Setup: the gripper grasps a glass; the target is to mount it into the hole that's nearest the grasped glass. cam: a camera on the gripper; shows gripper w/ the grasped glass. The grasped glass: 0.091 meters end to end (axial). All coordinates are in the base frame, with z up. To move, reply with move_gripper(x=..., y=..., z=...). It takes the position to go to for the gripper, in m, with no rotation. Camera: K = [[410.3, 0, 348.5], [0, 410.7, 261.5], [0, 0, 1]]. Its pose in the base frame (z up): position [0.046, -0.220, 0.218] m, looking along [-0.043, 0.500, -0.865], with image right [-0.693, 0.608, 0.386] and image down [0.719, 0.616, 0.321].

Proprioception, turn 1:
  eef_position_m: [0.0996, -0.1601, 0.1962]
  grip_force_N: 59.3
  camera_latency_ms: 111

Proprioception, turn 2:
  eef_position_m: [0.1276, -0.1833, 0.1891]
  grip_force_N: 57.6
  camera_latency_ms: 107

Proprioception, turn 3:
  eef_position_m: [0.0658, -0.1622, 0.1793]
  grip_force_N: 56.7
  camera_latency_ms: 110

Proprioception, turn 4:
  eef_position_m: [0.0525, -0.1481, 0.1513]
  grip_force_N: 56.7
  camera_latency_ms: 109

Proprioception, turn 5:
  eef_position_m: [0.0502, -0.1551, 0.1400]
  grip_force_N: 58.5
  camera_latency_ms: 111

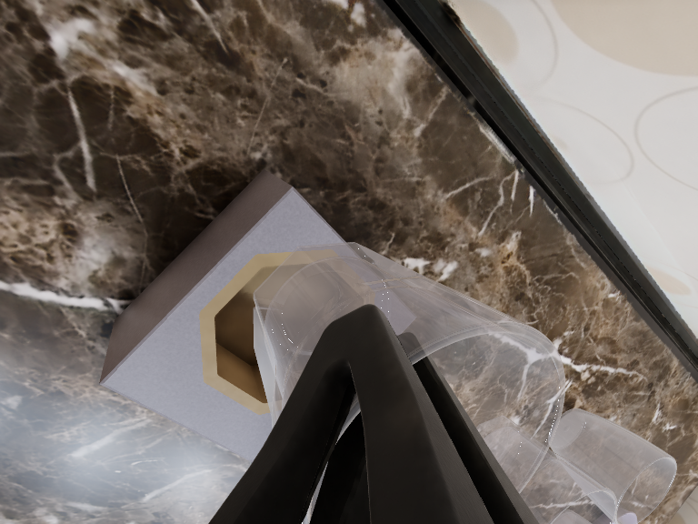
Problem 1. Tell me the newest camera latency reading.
111 ms

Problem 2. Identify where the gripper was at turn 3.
[0.0658, -0.1622, 0.1793]

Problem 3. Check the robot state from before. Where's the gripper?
[0.0502, -0.1551, 0.1400]

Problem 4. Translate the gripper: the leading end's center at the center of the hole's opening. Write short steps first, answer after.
Now at [0.0502, -0.1551, 0.1400]
Move by [0.0179, 0.0017, -0.0050]
x: 0.0502 + 0.0179 = 0.0681
y: -0.1551 + 0.0017 = -0.1534
z: 0.1400 - 0.0050 = 0.1350
So: move_gripper(x=0.0681, y=-0.1534, z=0.1350)
